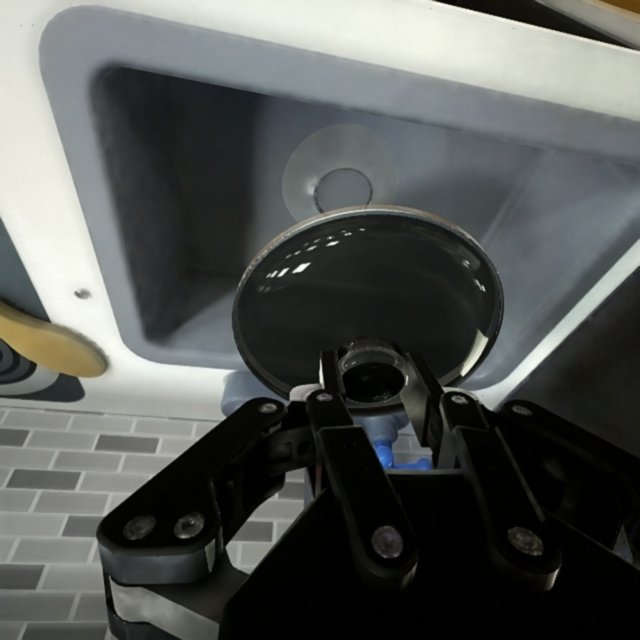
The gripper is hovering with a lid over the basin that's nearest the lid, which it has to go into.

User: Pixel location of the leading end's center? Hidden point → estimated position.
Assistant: (364, 325)

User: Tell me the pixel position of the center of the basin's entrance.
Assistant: (357, 278)

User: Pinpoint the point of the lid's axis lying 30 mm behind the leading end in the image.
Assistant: (370, 373)

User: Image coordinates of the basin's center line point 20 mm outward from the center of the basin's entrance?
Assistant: (361, 306)

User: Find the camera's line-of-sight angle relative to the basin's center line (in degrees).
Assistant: 42°

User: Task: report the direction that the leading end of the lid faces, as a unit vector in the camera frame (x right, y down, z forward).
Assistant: [0.00, -0.68, 0.74]

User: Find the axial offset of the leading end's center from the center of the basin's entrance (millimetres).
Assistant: 27.1 mm

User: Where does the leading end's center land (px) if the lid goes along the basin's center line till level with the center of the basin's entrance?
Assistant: (359, 287)

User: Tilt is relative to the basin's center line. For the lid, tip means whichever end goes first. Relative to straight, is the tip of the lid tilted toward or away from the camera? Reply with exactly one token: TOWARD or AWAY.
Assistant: AWAY

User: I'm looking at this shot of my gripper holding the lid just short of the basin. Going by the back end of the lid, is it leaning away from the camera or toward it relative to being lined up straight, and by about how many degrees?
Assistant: Toward the camera, 5°

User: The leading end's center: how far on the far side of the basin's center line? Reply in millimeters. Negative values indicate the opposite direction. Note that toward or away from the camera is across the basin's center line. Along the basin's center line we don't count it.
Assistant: 6.3

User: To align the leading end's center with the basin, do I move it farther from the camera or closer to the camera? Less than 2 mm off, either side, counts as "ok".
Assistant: closer

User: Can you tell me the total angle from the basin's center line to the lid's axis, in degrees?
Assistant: 5°
